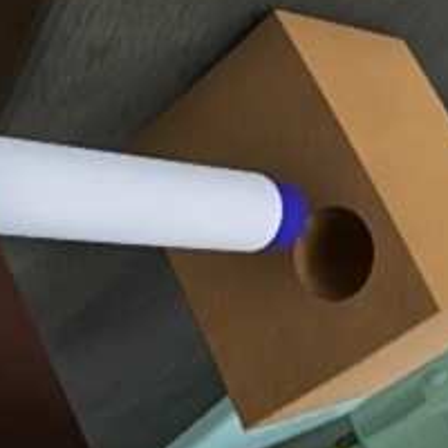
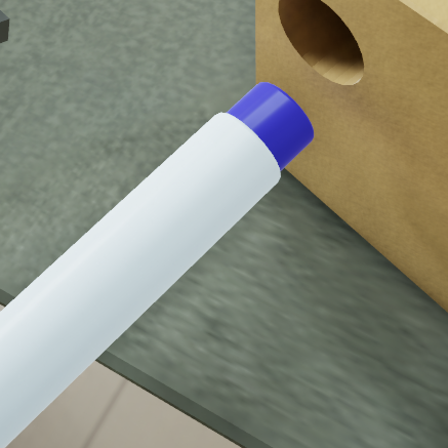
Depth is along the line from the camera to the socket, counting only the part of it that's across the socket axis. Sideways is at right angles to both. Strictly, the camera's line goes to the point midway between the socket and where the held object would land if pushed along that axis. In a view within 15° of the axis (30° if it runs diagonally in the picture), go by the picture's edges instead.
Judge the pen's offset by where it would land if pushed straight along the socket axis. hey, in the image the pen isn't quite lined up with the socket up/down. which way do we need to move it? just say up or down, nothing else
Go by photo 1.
down

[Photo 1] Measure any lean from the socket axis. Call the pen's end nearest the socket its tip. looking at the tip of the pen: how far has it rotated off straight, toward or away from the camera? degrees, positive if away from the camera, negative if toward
-4°

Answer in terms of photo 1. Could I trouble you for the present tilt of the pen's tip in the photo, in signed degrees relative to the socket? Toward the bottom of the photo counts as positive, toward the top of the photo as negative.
+5°

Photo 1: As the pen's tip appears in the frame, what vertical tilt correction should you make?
Tip tilted up

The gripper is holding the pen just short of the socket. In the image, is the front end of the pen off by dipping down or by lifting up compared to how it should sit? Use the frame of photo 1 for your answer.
down

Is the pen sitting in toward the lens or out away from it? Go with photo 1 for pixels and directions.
out

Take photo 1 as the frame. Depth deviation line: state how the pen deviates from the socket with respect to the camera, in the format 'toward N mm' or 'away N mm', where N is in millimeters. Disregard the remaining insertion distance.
away 5 mm

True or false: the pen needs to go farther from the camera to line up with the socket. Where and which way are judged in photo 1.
False
